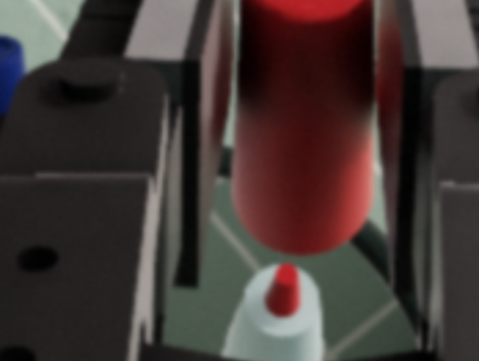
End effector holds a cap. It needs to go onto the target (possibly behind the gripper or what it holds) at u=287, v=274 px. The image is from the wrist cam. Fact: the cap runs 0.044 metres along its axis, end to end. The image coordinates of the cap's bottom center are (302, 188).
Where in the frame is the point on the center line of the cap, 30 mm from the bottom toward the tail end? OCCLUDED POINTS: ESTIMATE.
(306, 47)
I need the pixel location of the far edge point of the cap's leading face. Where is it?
(313, 126)
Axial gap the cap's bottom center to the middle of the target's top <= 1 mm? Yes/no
no
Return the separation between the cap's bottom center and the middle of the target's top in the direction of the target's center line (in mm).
21 mm
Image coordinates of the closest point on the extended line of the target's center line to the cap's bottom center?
(302, 188)
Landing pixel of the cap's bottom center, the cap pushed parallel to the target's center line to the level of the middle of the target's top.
(287, 274)
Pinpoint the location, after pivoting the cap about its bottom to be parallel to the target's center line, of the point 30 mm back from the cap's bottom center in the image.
(328, 39)
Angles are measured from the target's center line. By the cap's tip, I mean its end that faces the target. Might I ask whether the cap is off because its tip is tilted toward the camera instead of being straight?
No
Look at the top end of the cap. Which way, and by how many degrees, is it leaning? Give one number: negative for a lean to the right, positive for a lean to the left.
+4.2°
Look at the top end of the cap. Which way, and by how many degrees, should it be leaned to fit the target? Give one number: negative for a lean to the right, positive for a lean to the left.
-4.2°
